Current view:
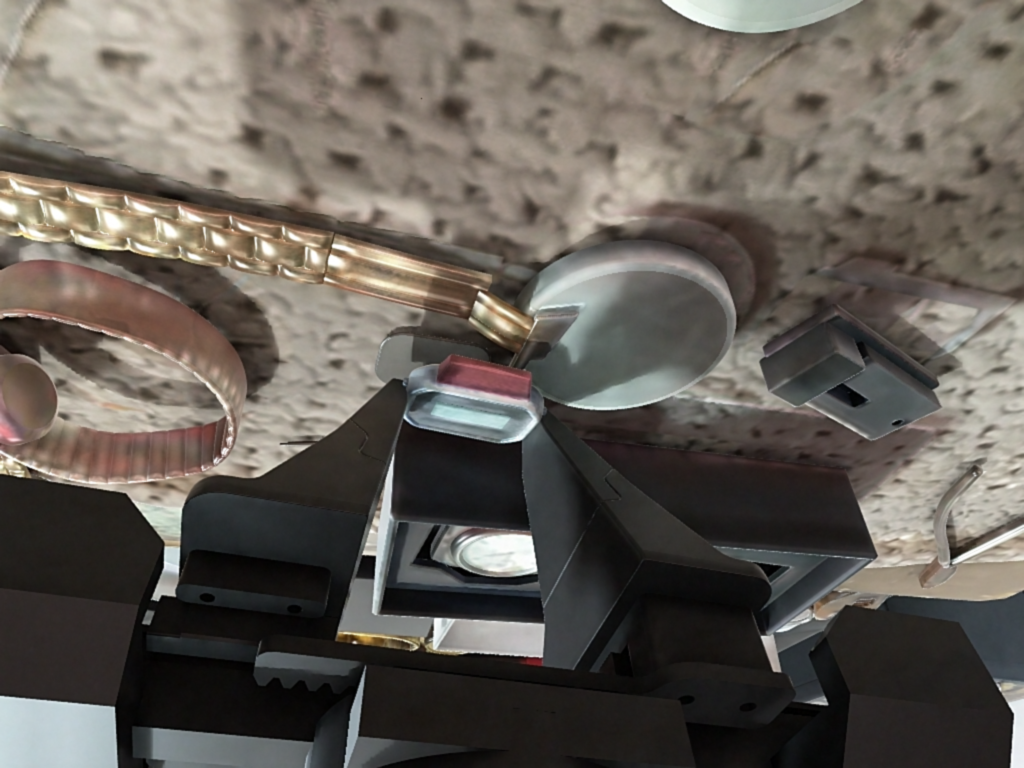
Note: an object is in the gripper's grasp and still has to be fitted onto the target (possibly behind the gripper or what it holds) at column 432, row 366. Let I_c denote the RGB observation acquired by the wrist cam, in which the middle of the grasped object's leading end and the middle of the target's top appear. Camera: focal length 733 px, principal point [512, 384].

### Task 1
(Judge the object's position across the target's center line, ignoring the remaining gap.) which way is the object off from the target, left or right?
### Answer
right
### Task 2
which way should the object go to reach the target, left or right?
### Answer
left
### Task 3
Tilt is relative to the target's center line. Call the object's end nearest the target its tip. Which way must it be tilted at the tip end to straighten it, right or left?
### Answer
left
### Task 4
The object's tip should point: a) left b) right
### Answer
a
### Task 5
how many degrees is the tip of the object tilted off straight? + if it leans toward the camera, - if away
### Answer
+12°
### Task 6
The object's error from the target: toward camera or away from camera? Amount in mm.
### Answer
Toward camera, 1.9 mm.
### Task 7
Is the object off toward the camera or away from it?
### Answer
toward
